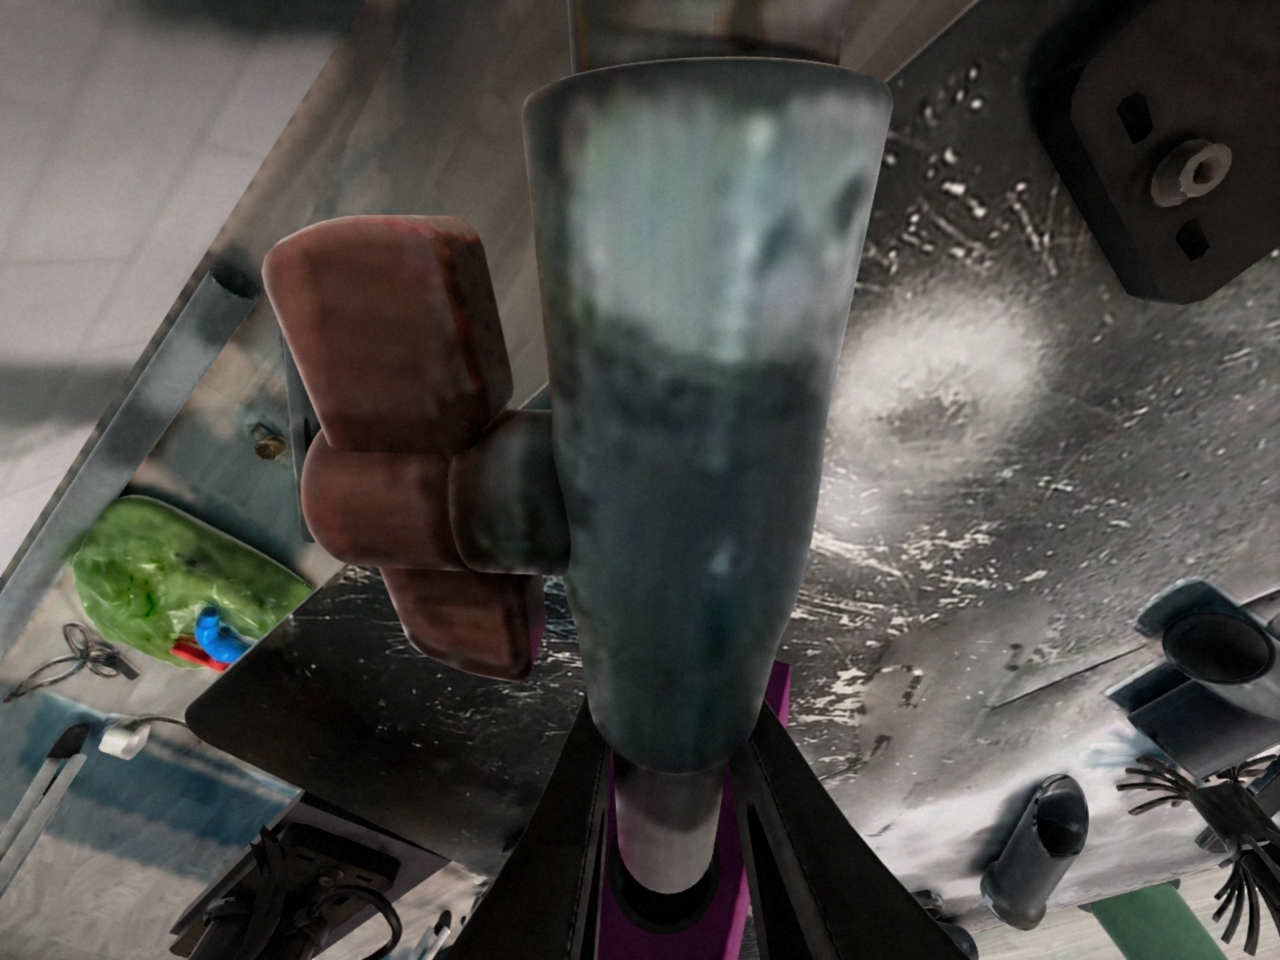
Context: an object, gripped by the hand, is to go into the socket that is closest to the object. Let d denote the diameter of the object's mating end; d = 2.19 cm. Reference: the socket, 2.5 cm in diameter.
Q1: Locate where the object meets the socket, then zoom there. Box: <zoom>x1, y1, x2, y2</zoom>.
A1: <zoom>500, 490, 950, 940</zoom>
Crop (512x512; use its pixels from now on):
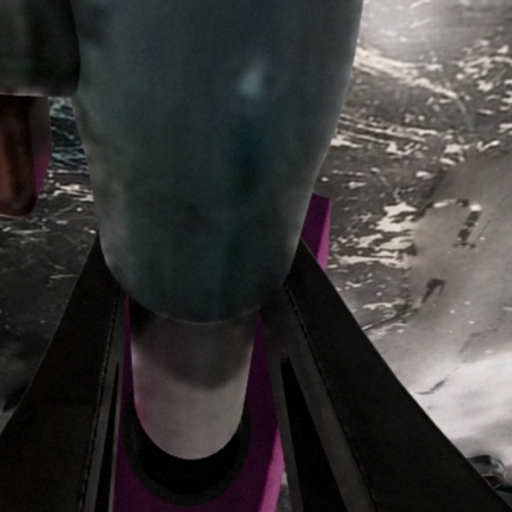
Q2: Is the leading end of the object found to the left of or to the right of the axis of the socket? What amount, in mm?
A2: Right, 2 mm
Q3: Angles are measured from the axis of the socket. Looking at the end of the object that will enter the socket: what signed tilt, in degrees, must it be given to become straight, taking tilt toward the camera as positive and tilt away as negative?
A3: 3°
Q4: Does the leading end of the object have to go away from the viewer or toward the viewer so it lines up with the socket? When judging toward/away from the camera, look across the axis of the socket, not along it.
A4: Away
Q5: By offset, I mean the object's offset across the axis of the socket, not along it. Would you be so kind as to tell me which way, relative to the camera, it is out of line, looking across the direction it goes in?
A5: Toward the camera
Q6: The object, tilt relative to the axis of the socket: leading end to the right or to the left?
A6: Left
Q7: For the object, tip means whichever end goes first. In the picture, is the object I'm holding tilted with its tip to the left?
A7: Yes
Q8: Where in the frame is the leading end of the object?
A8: (188, 390)
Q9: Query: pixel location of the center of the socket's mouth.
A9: (186, 420)
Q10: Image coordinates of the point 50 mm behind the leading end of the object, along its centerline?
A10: (194, 232)
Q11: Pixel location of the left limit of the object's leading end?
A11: (134, 400)
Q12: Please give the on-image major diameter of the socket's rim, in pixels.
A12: 133 px
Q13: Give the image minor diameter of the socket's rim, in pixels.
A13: 110 px
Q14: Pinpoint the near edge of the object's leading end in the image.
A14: (200, 459)
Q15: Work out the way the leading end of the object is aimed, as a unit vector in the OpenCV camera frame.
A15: [0.01, 0.87, 0.50]
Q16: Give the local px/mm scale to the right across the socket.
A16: 4.4
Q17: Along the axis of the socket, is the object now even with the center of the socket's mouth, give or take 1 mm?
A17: No
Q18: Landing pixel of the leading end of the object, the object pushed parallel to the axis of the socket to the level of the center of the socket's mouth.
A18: (196, 441)
